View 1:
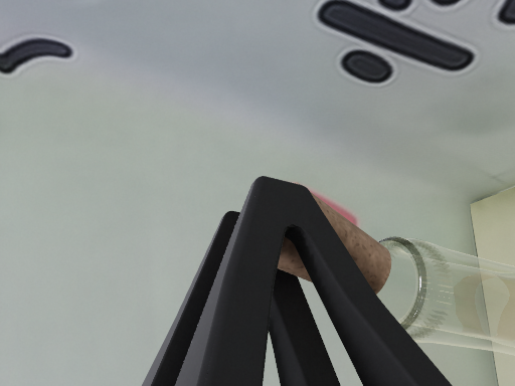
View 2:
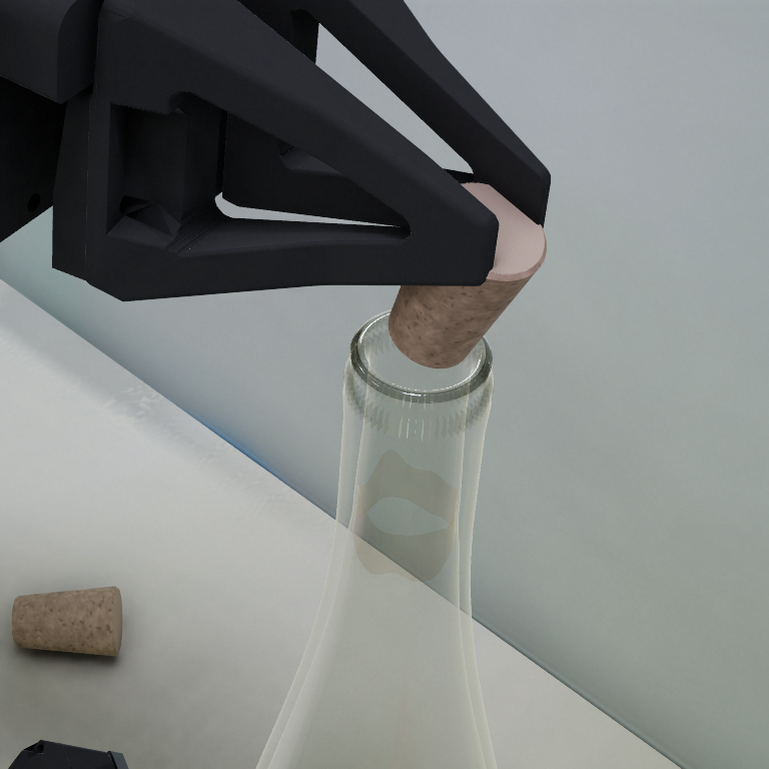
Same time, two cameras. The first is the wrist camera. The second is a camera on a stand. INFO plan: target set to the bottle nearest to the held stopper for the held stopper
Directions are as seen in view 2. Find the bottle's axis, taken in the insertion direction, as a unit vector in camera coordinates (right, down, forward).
[-0.06, 0.74, 0.67]
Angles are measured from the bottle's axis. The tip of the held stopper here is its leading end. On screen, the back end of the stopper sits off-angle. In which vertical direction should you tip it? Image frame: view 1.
Down
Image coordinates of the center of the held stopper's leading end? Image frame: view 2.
(427, 335)
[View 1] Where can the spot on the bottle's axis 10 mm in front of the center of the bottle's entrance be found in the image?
(357, 278)
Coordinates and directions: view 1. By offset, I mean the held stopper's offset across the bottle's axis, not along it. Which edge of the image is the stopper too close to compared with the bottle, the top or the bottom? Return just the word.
top
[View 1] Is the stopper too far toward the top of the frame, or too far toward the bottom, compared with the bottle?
Too far toward the top
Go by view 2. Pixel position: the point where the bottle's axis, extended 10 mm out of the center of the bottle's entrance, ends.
(425, 310)
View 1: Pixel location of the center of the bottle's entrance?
(385, 284)
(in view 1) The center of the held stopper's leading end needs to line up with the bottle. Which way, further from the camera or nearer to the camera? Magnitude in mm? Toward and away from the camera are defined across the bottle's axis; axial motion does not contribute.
0.1 mm further
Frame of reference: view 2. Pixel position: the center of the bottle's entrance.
(421, 350)
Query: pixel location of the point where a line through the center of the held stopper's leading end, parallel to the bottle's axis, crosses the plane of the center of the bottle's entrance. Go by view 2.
(425, 355)
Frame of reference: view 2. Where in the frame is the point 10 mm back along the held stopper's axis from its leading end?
(445, 304)
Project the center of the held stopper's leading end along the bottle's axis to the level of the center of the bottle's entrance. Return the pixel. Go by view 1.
(386, 277)
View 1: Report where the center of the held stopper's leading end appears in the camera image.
(372, 275)
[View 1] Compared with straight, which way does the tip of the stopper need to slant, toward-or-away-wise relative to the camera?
Away from the camera
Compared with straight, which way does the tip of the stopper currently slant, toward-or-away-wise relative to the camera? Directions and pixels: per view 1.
Toward the camera
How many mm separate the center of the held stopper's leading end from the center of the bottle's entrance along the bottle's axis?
5.1 mm
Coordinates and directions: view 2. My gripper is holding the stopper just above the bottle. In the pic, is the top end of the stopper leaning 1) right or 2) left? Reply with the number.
1
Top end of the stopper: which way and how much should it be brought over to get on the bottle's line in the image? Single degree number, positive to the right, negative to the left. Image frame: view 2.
-17°
